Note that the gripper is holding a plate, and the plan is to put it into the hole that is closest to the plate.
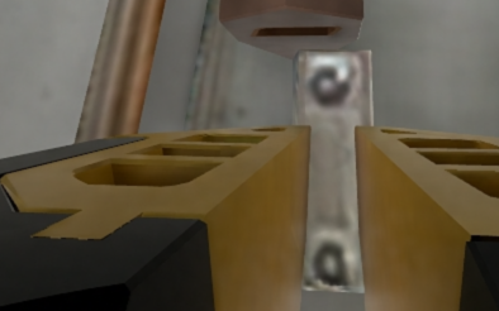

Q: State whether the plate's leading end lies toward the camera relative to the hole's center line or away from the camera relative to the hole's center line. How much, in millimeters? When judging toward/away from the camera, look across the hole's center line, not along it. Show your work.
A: Leading end at [330, 50], hole at [294, 31]
Gap along the axis ≈ 5.0 mm
Pushed straight in, it lands at [330, 27]
Its miss has a component of 4.1 px toward the camera
Scale that way ≈ 1.17 px/mm
Offset = 4.1 / 1.17 = 3.5 mm
Final answer: toward, 3.5 mm
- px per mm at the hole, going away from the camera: 1.1
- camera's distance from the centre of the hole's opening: 9.3 cm
